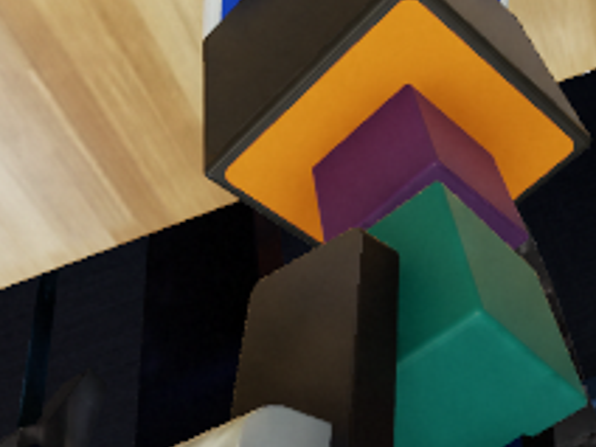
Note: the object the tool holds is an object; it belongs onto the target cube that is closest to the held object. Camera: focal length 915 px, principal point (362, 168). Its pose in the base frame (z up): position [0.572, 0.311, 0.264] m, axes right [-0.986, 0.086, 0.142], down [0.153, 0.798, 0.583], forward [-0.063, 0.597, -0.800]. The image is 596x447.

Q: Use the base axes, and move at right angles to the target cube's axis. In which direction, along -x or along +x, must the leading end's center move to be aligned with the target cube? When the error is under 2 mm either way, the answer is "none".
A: -x

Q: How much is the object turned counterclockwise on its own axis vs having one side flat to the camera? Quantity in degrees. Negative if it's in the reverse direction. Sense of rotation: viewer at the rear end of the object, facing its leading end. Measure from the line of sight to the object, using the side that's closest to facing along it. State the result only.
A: +27

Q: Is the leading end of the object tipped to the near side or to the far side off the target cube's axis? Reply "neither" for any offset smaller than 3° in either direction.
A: neither

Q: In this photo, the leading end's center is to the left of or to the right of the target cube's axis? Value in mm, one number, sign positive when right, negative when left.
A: -3

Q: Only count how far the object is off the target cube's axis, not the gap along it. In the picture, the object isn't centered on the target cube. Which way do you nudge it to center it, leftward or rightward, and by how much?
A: Rightward, 3 mm

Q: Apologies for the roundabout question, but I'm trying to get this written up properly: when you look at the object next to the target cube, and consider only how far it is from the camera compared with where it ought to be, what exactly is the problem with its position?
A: It's too close to the camera

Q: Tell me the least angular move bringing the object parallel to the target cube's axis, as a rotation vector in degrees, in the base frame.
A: [1, -1, 0]

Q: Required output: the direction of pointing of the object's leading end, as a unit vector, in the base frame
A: [-0.01, -0.02, -1.00]

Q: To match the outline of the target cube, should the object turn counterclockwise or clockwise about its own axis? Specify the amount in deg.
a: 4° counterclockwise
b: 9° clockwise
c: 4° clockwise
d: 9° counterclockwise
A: a

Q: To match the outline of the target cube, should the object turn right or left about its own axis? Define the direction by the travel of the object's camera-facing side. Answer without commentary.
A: Left

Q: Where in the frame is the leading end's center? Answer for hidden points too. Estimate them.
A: (420, 272)

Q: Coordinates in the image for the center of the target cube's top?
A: (429, 247)

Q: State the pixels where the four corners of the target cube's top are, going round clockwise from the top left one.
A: (322, 256), (436, 160), (533, 239), (423, 324)

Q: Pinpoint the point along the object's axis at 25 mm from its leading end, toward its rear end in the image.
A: (456, 411)

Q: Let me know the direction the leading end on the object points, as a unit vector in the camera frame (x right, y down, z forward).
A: [-0.13, -0.60, 0.79]

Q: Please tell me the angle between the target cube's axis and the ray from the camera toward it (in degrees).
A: 43°

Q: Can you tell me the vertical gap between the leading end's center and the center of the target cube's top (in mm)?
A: 16 mm

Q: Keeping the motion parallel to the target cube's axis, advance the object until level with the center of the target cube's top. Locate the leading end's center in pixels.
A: (400, 203)

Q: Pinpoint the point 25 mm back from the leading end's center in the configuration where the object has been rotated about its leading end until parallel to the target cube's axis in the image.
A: (458, 408)
